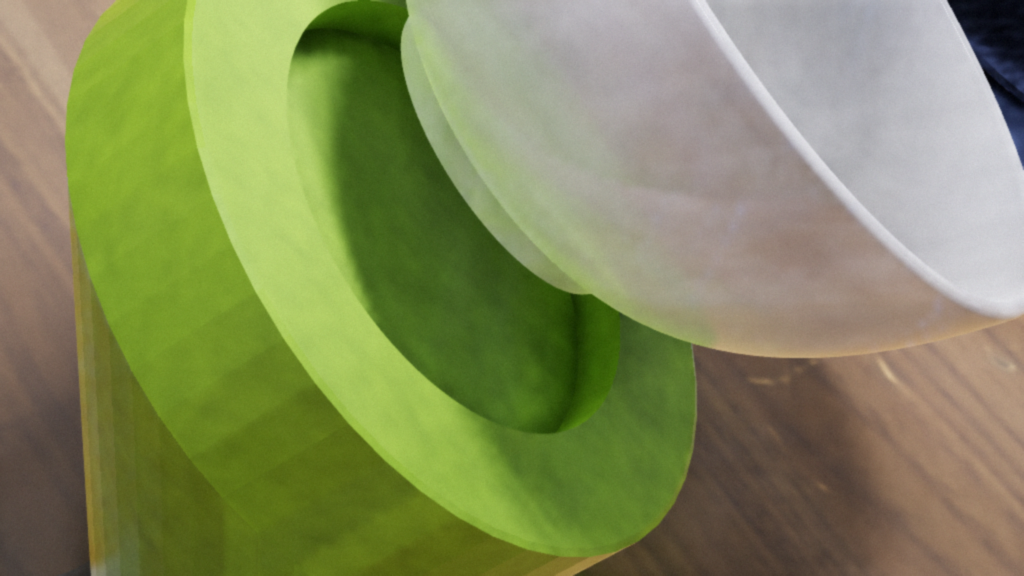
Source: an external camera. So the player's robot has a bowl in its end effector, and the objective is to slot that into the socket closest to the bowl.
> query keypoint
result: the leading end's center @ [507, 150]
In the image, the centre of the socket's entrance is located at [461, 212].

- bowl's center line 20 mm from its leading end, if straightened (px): [593, 96]

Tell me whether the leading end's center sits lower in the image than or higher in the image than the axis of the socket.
higher

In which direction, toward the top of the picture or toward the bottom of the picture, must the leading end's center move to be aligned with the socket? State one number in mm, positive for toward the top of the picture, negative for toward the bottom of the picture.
-5
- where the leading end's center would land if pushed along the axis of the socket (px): [488, 162]
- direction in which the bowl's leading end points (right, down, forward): [-0.78, 0.50, 0.38]

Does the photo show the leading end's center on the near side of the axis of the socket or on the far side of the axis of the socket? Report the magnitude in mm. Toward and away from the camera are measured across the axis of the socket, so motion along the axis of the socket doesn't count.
17 mm to the far side

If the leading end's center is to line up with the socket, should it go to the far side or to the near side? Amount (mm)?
17 mm to the near side
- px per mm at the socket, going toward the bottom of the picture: 5.8
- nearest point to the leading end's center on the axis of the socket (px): [480, 200]

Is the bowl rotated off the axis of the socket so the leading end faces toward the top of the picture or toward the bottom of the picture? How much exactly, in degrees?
1 degree down
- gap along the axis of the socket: 5 mm
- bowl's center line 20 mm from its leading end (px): [597, 91]

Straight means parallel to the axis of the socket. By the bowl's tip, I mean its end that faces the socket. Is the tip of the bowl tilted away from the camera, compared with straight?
No

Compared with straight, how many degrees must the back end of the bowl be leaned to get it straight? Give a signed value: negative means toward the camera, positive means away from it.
-8°
